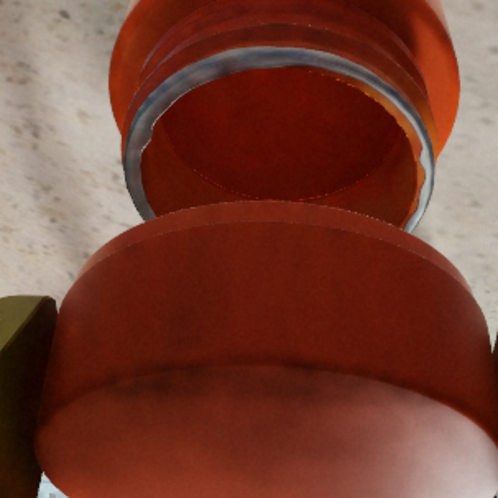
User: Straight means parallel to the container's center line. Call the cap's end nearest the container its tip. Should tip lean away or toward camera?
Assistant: away
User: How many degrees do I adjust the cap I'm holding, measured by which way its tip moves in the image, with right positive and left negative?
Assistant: 2°
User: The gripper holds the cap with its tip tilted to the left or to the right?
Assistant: The tip is tilted to the left.
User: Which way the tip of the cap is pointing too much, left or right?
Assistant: It points too much to the left.
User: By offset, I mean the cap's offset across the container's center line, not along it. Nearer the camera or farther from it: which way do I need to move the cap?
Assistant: Nearer the camera.
